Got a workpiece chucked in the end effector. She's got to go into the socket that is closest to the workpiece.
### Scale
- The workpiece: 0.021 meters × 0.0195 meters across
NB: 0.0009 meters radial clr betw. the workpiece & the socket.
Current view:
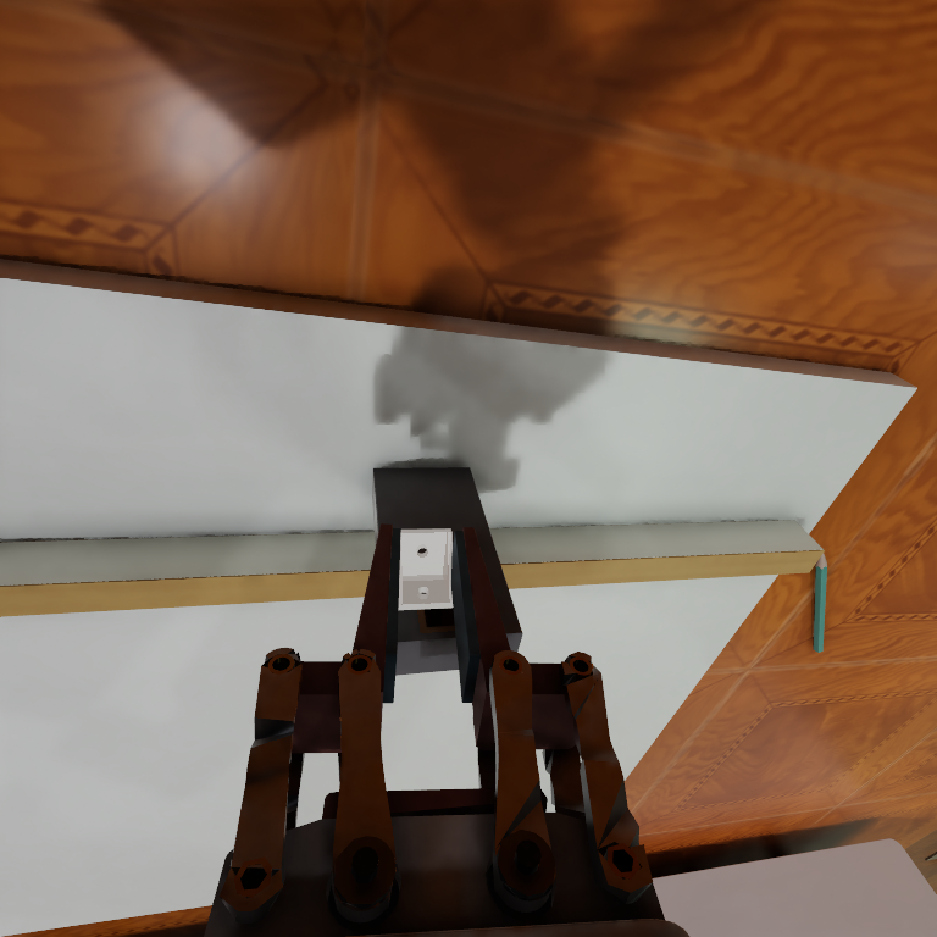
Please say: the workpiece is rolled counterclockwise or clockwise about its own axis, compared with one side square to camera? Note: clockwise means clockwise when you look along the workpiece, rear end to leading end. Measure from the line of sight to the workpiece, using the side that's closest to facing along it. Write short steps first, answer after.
Across its leading end, its midline runs from x=394, y=593 to x=449, y=591
Square to the camera, that would run from x=394, y=590 to x=450, y=594
So it's rolled about 10° counterclockwise
Answer: counterclockwise

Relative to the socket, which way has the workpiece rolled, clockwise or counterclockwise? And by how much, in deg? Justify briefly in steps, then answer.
Across its leading end, its midline runs from x=394, y=593 to x=449, y=591
Matched to the socket, that would run from x=394, y=593 to x=449, y=590
So it's rolled about 1° clockwise
Answer: clockwise, 1°

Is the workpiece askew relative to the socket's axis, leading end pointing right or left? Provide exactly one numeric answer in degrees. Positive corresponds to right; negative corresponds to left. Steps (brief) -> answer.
Leading end at x=422, y=592
20 mm back along its center line: x=426, y=547
If it were straight, that would be at x=427, y=554
The difference has a component of 1.6 px left
At about 2.77 px/mm, that's 1.6 / 2.77 = 0.6 mm
Its rear end leans asin(0.6 / 20) = 2° that way, so its leading end points right
Answer: 2

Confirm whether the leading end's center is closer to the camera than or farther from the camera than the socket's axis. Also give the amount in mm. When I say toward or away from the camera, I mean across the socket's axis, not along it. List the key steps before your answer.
Leading end at x=422, y=592, socket at x=452, y=602
Gap along the axis ≈ 7.7 mm
Pushed straight in, it lands at x=420, y=605
Its miss has a component of 6.8 px closer to the camera
Scale that way ≈ 2.02 px/mm
Offset = 6.8 / 2.02 = 3.4 mm
Answer: closer, 3.4 mm

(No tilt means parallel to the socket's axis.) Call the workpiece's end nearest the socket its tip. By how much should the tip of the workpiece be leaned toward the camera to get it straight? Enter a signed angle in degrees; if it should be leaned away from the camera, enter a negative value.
-11°

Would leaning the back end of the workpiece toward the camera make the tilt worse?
No
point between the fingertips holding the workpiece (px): x=426, y=553
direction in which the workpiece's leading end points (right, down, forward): [-0.11, 0.90, 0.42]
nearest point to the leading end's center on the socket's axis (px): x=454, y=589
